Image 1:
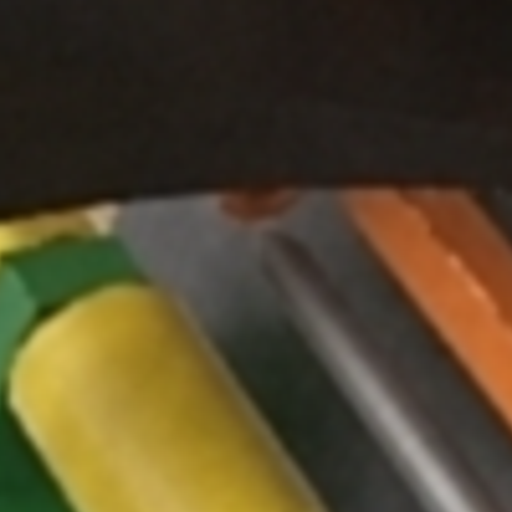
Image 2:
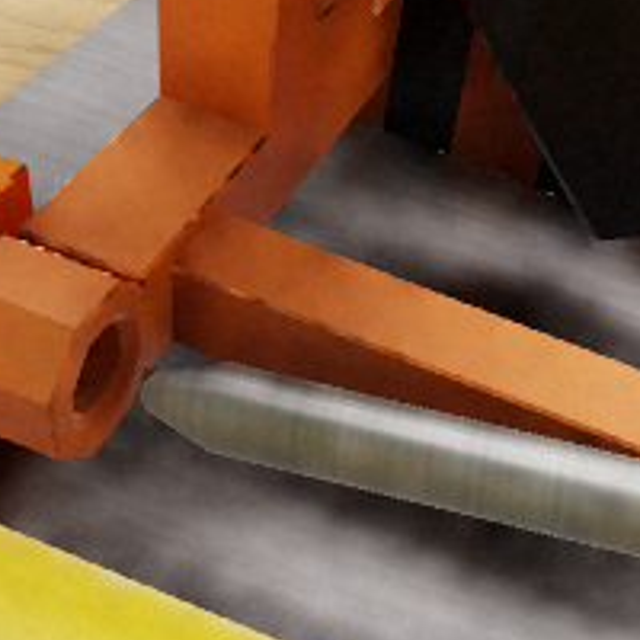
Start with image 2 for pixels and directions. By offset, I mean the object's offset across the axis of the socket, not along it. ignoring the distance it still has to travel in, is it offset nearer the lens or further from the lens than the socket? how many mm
nearer the lens, 4.4 mm
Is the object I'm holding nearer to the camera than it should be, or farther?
It's nearer than it should be.
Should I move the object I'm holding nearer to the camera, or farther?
I should move it farther.
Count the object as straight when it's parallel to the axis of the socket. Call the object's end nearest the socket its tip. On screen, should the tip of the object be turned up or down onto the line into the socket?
up
